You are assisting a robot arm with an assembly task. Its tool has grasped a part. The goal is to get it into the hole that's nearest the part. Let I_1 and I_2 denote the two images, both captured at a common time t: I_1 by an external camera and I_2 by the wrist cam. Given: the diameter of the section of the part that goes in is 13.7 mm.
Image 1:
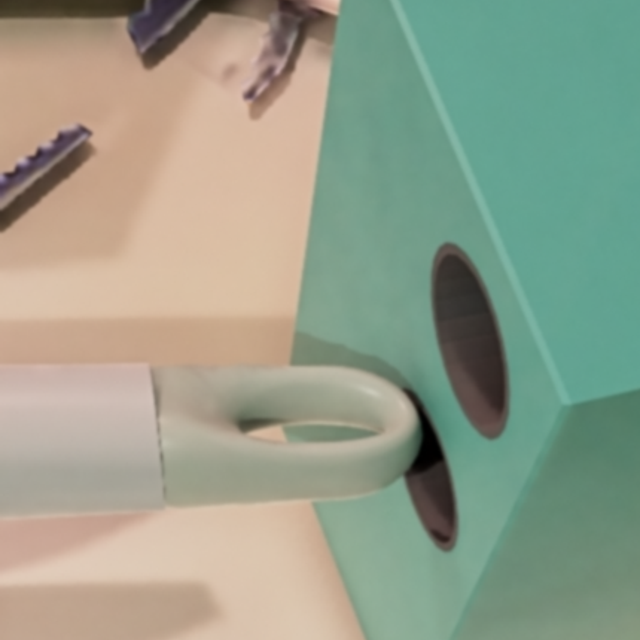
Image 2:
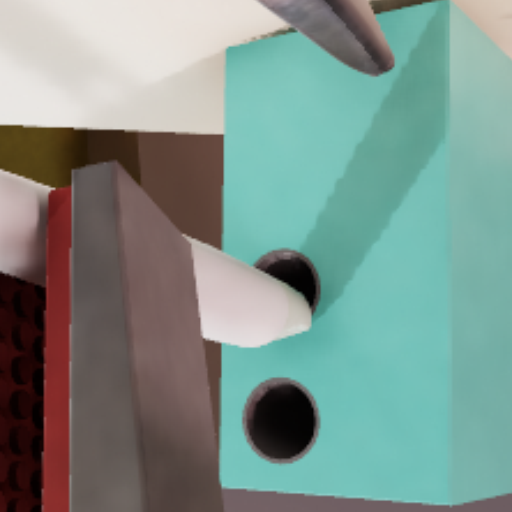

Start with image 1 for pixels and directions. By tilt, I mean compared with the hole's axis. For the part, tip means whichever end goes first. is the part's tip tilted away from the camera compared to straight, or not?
no
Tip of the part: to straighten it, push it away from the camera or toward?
Away
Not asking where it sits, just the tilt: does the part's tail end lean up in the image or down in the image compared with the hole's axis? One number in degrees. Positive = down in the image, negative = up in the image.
-11
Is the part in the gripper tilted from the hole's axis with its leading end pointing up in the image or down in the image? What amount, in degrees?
11 deg down
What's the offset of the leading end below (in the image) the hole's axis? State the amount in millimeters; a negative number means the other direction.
-4.1
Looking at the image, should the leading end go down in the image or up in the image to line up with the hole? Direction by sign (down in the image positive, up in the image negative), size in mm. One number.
4.1
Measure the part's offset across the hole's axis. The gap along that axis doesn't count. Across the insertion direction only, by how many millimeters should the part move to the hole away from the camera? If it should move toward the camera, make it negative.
+5.0 mm
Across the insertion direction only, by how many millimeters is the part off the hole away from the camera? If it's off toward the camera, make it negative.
-5.0 mm
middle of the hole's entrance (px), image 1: (425, 471)
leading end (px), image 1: (420, 429)
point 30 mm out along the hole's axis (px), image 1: (127, 542)
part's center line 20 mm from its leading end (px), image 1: (210, 436)
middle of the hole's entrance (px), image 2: (281, 291)
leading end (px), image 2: (287, 321)
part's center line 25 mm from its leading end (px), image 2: (250, 309)
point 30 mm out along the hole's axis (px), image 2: (202, 274)
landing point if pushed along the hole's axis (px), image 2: (288, 322)
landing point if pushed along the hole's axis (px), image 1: (428, 428)
